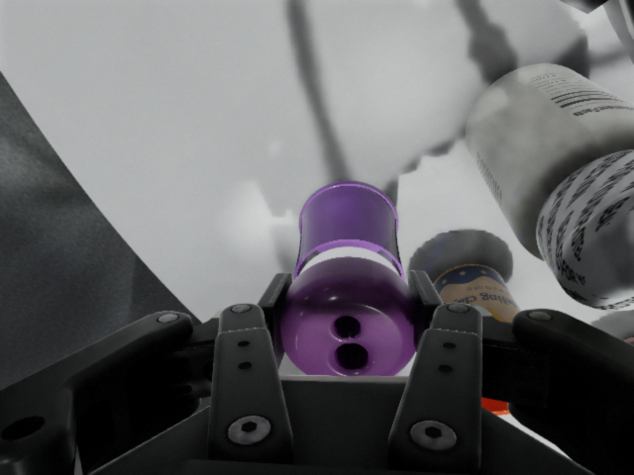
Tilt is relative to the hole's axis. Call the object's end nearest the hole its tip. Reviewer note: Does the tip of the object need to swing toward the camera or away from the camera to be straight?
The tip needs to swing 9° toward the camera.
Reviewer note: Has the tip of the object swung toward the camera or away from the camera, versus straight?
The tip has swung 9° away from the camera.
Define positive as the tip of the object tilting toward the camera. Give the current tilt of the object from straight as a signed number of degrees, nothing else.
-9
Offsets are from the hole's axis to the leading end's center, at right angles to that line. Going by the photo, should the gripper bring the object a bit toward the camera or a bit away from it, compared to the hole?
A bit away from the camera, 3 mm.
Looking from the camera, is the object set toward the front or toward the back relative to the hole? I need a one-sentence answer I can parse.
It is set toward the front.
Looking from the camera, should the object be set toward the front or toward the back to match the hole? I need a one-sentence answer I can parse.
It should be set toward the back.
